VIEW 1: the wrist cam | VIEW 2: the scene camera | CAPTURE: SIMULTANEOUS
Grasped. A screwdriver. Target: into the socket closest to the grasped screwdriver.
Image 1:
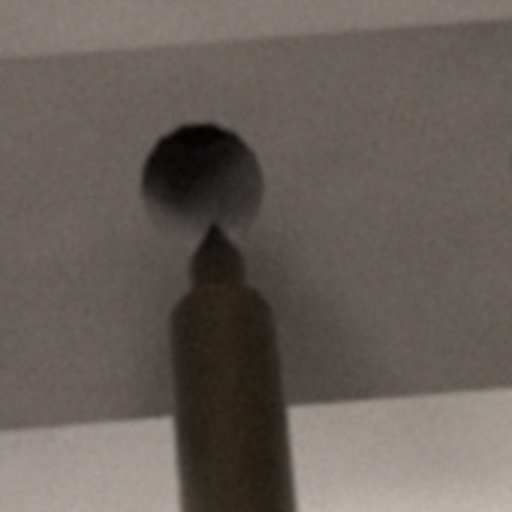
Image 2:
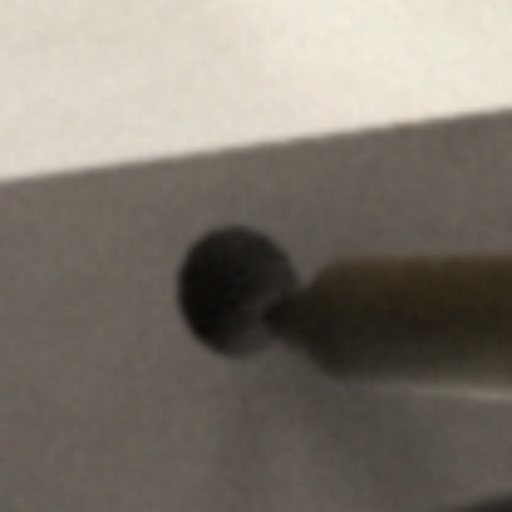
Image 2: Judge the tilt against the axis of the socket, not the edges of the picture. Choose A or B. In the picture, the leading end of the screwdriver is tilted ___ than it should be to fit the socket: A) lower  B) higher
B
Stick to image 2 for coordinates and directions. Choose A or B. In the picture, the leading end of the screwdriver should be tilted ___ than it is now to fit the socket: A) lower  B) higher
A
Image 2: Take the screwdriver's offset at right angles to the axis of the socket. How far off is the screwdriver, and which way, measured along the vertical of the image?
2.3 mm toward the bottom
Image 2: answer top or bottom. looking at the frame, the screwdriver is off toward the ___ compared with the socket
bottom
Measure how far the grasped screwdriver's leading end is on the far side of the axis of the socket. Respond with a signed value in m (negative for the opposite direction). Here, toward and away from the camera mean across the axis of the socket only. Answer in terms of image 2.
0.0003
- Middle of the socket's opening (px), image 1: (202, 188)
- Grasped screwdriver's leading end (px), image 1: (213, 220)
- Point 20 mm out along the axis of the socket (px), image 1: (214, 294)
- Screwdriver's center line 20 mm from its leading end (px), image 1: (226, 370)
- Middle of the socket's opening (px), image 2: (240, 293)
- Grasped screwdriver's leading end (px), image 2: (261, 316)
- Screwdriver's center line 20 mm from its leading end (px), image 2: (392, 321)
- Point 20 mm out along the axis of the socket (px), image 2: (362, 243)
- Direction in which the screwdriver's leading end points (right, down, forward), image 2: [-0.50, 0.01, 0.87]
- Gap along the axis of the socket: 0.0013 m
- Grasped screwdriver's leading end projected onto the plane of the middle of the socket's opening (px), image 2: (254, 319)
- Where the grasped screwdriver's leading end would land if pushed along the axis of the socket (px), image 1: (212, 214)
